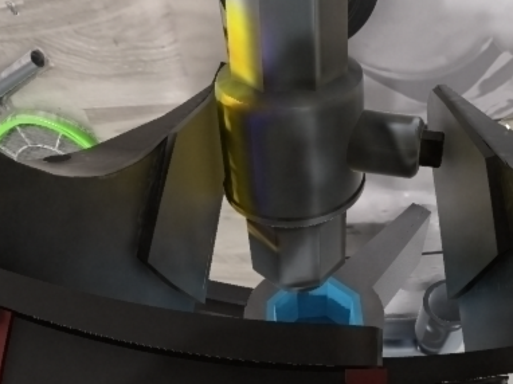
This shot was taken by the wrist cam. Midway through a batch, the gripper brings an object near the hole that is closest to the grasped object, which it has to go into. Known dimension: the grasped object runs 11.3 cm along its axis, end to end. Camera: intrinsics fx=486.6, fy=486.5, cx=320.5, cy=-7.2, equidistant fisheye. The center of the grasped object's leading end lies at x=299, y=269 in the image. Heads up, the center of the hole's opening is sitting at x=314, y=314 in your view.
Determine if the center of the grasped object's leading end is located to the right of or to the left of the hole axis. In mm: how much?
left, 5.0 mm

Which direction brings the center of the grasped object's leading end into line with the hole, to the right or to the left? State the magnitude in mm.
right, 5.0 mm

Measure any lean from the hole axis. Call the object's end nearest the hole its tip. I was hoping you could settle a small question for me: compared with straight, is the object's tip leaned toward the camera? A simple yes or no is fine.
Yes

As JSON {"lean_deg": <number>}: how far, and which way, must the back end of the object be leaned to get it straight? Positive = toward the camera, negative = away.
{"lean_deg": 9}

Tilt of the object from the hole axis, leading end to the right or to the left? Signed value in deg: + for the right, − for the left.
+1

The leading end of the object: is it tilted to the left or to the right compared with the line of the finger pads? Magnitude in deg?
right, 1°

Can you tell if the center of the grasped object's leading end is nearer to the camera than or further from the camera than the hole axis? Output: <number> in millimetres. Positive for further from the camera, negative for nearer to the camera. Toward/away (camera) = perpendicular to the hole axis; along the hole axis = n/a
-2.3
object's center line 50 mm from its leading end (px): x=293, y=149
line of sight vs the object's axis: 44°
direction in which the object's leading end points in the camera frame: [0.01, 0.97, 0.23]
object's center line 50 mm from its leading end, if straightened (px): x=296, y=165
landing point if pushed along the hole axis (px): x=301, y=319
